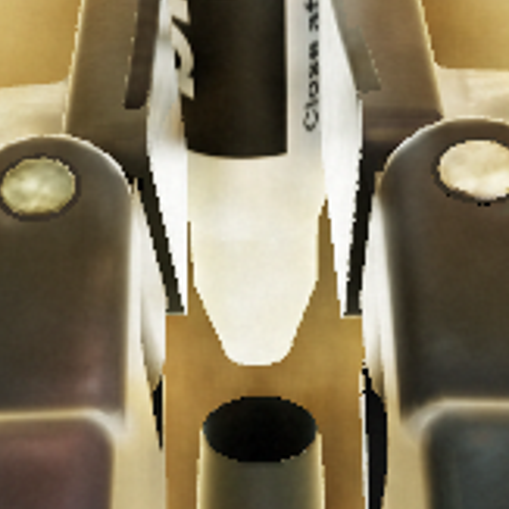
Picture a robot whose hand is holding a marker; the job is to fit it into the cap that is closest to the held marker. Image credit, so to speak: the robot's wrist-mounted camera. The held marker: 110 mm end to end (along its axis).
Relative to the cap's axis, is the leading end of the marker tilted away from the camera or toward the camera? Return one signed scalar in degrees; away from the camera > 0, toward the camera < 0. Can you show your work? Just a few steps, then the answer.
If it were straight, the marker would be seen about 59° from end-on
It's seen about 56° from end-on
Its tail end leans 59 - 56 = 3° toward the camera, so its leading end points away from the camera
Final answer: 3
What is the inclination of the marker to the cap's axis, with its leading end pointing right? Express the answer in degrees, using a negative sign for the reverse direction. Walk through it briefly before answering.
Leading end at [257, 346]
30 mm back along its center line: [250, 114]
If it were straight, that would be at [255, 108]
The difference has a component of 5.3 px left
At about 9.34 px/mm, that's 5.3 / 9.34 = 0.6 mm
Its tail end leans asin(0.6 / 30) = 1° that way, so its leading end points right
Final answer: 1
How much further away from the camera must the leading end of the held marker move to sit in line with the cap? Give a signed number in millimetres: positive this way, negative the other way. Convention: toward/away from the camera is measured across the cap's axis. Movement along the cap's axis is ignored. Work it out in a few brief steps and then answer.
Leading end at [257, 346], cap at [260, 429]
Gap along the axis ≈ 11.4 mm
Pushed straight in, it lands at [257, 420]
Its miss has a component of 9.2 px away from the camera
Scale that way ≈ 4.51 px/mm
Offset = 9.2 / 4.51 = 2.0 mm
Final answer: -2.0
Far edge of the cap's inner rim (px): [259, 397]
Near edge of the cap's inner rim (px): [260, 465]
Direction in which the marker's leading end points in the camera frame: [0.06, 0.81, 0.58]
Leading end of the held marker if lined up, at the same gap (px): [259, 355]
